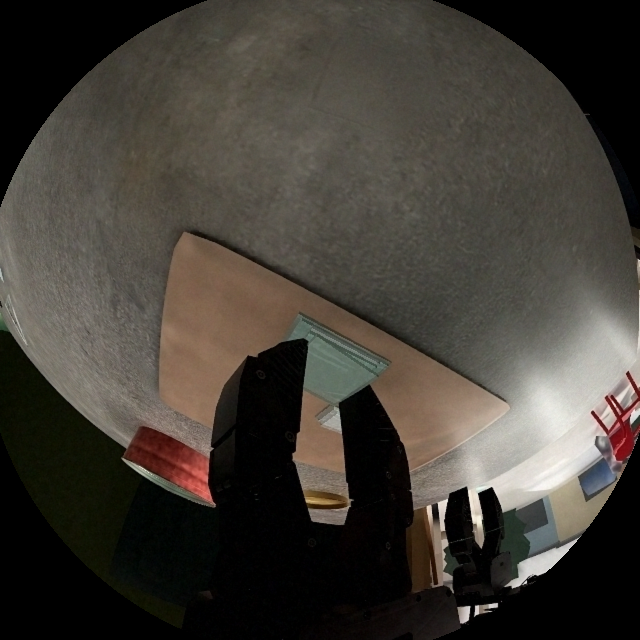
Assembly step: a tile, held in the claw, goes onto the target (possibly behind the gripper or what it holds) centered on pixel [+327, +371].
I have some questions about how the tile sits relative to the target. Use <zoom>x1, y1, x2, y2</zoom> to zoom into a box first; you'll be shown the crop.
<zoom>250, 280, 410, 440</zoom>
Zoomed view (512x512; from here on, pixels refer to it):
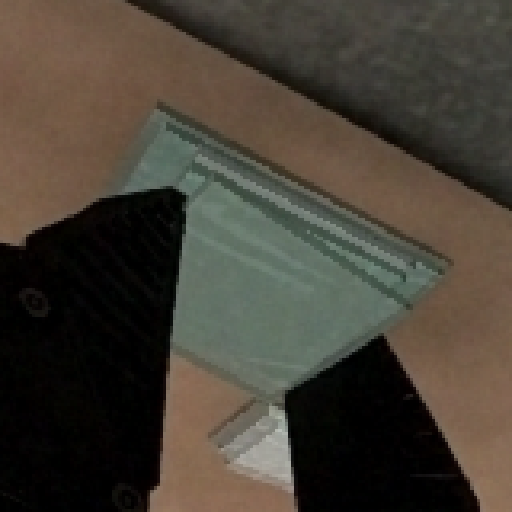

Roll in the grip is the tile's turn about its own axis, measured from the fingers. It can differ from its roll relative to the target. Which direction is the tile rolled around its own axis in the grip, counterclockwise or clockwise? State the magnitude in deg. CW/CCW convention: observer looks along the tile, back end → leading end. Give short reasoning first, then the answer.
Across its leading end, its midline runs from [147, 237] to [336, 352]
Square in the fingers, that would run from [150, 234] to [333, 354]
So it's rolled about 2° counterclockwise
So: counterclockwise, 2°

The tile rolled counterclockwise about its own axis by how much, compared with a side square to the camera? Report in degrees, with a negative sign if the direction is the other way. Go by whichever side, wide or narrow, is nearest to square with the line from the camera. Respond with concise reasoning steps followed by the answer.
Across its leading end, its midline runs from [147, 237] to [336, 352]
Square to the camera, that would run from [127, 285] to [368, 311]
So it's rolled about 35° clockwise
So: -35

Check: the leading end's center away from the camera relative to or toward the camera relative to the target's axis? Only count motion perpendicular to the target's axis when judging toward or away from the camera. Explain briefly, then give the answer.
Leading end at [247, 299], target at [248, 292]
Gap along the axis ≈ 8.2 mm
Pushed straight on, it lands at [250, 271]
Its miss has a component of 20.6 px toward the camera
Scale that way ≈ 3.25 px/mm
Offset = 20.6 / 3.25 = 6.3 mm
So: toward

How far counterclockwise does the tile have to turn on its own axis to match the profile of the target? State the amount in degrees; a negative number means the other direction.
7

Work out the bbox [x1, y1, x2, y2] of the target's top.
[96, 168, 410, 385]

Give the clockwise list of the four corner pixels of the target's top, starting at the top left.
[190, 168], [410, 282], [293, 385], [96, 297]

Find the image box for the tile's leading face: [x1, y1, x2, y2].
[90, 170, 410, 395]

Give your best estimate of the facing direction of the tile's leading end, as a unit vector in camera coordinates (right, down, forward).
[0.10, -0.55, 0.83]
